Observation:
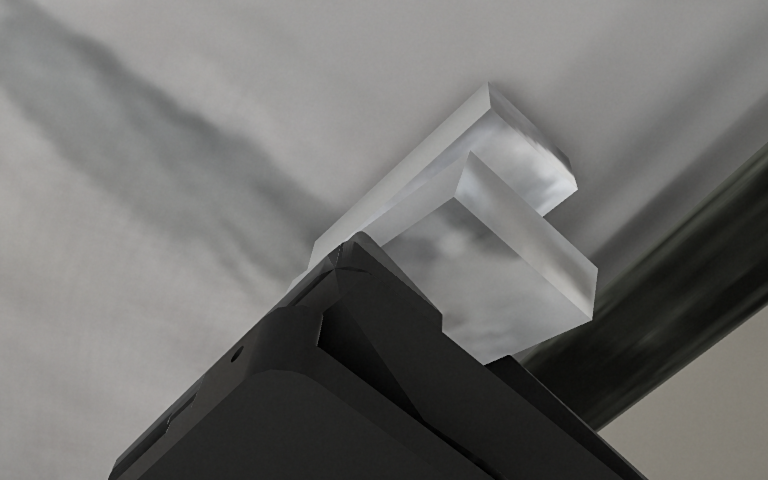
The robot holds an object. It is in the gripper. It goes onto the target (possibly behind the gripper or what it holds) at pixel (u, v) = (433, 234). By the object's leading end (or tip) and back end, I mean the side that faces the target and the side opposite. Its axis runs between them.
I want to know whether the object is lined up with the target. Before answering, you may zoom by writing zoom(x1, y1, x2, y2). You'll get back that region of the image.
zoom(230, 0, 700, 470)
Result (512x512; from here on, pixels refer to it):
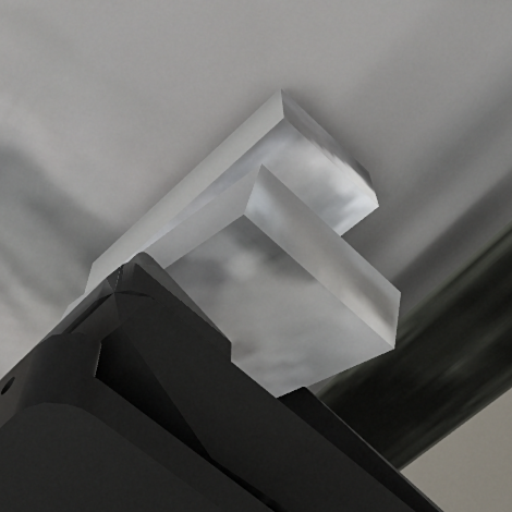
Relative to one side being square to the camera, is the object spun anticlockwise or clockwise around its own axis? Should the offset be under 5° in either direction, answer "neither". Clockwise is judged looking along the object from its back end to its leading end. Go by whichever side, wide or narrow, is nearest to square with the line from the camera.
Clockwise
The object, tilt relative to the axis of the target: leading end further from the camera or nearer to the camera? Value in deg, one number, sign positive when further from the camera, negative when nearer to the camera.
-9
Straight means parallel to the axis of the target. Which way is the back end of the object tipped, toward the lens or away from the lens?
Away from the lens
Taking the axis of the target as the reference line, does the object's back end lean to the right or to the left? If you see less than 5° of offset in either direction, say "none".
Left
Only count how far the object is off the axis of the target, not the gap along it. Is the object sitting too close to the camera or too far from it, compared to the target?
Too far
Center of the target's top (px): [222, 255]
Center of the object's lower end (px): [218, 299]
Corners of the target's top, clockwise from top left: [80, 299], [284, 115], [381, 206], [173, 367]
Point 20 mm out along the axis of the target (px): [220, 300]
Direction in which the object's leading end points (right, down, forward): [0.29, -0.66, 0.69]
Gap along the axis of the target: 17.3 mm
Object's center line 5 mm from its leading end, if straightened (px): [217, 311]
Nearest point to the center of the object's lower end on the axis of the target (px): [220, 294]
